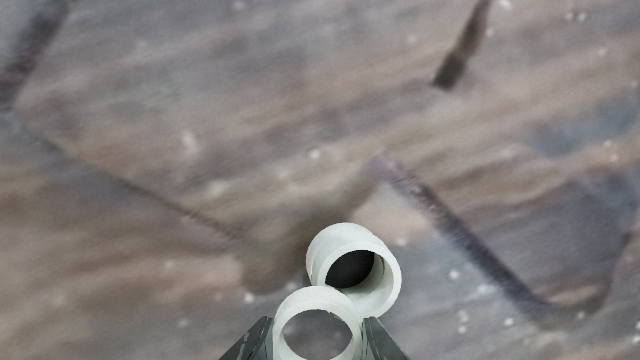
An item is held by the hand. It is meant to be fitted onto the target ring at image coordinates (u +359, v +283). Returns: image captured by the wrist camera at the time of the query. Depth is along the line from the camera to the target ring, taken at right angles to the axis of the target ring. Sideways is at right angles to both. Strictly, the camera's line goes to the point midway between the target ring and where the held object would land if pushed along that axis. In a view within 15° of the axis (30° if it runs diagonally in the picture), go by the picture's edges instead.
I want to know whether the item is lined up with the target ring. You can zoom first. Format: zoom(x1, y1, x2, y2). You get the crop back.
zoom(170, 90, 440, 360)
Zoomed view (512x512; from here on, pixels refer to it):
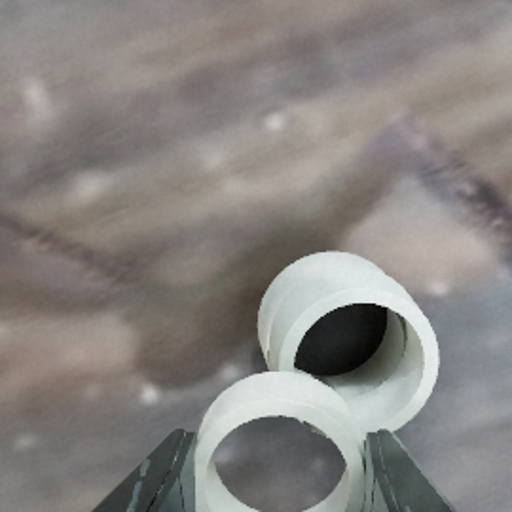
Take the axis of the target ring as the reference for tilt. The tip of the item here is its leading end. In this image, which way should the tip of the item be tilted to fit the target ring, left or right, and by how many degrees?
Left, 7.4 degrees
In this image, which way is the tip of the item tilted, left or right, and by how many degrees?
Right, 7.4 degrees
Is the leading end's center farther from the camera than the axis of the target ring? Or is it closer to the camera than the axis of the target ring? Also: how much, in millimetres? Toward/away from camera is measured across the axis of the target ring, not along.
farther, 5 mm
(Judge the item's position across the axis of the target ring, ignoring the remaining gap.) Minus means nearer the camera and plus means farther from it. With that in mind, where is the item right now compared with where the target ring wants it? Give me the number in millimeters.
+5 mm
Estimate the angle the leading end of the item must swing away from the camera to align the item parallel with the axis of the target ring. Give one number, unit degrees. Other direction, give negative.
-6.8
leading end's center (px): (280, 450)
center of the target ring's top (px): (359, 366)
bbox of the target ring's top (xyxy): [277, 287, 439, 442]
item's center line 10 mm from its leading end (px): (277, 483)
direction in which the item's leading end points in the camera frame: [0.03, -0.16, 0.99]
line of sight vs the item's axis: 22.2°
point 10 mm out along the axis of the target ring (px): (375, 397)
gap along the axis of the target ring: 3 mm
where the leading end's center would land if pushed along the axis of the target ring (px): (276, 439)
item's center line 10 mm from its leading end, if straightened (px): (291, 488)
